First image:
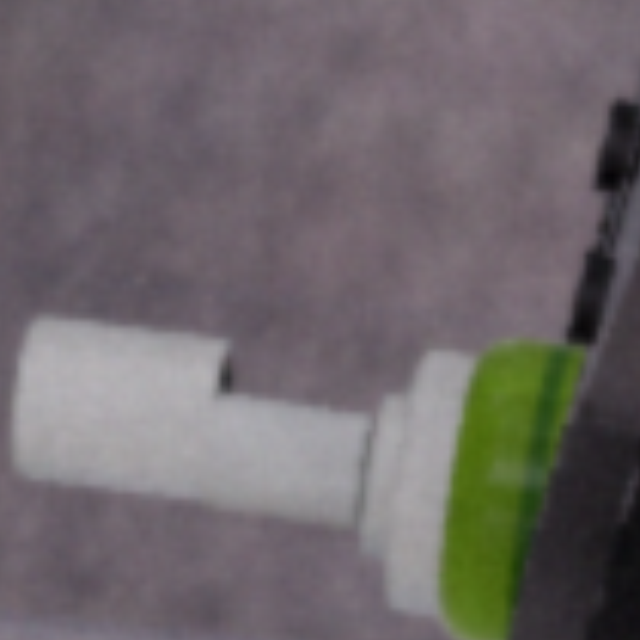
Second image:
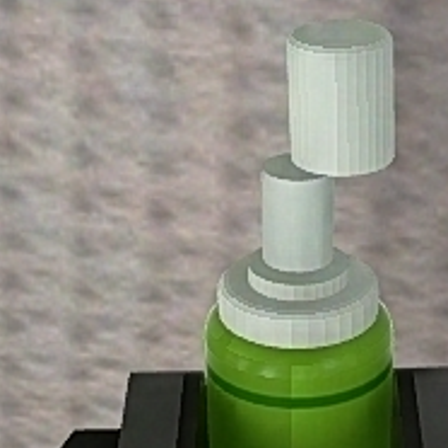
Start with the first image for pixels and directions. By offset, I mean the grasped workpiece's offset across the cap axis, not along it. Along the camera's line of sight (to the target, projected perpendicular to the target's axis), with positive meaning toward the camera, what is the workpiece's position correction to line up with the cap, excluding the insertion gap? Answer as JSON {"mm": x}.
{"mm": -4.0}

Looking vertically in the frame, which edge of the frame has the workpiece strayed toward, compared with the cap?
The bottom edge

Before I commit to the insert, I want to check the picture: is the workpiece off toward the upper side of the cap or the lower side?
It's off toward the lower side in the picture.

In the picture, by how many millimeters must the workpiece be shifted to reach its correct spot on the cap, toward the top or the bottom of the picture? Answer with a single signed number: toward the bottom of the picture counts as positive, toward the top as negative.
-1.6 mm
